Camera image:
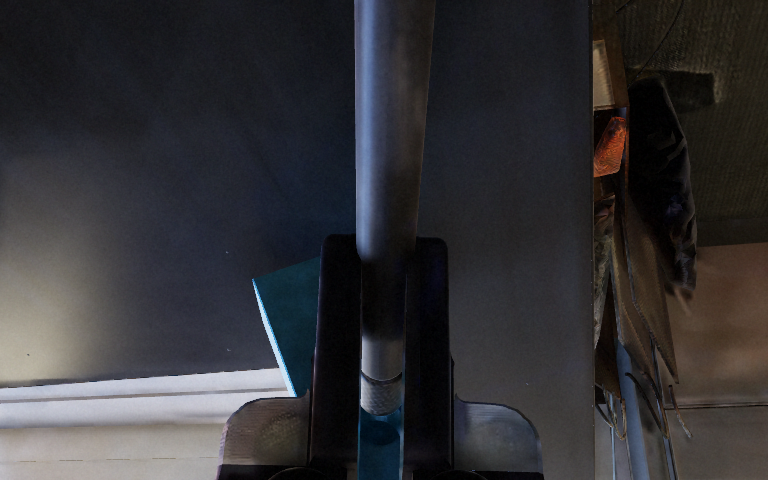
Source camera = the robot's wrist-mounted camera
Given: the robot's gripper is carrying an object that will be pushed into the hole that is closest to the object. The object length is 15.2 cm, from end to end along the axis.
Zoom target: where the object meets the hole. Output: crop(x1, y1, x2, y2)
crop(300, 270, 500, 470)
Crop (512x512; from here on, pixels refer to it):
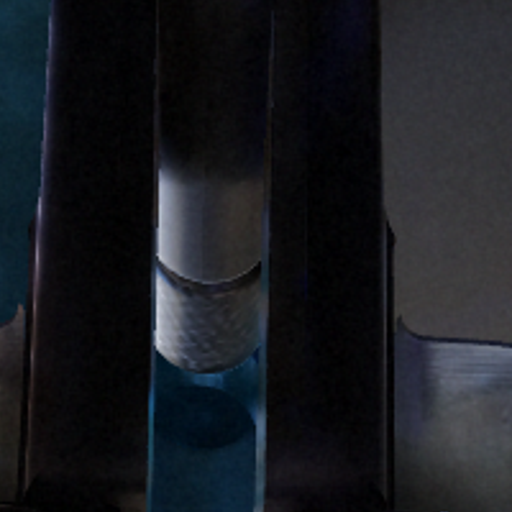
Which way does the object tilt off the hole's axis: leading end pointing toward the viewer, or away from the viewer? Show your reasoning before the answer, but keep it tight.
If it were straight, the object would be seen about 20° from end-on
It's seen about 27° from end-on
Its back end leans 27 - 20 = 7° away from the viewer, so its leading end points toward the viewer
Final answer: toward
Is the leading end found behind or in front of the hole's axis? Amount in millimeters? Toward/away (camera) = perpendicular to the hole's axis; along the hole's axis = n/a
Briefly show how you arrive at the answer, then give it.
Leading end at x=205, y=328, hole at x=201, y=389
Gap along the axis ≈ 5.9 mm
Pushed straight in, it lands at x=203, y=353
Its miss has a component of 36.5 px away from the viewer
Scale that way ≈ 11.87 px/mm
Offset = 36.5 / 11.87 = 3.1 mm
Final answer: behind, 3.1 mm
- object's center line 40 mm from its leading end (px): x=216, y=39
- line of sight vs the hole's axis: 18 degrees
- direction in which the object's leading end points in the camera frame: [-0.02, 0.62, 0.79]
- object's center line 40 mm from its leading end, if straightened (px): x=215, y=113
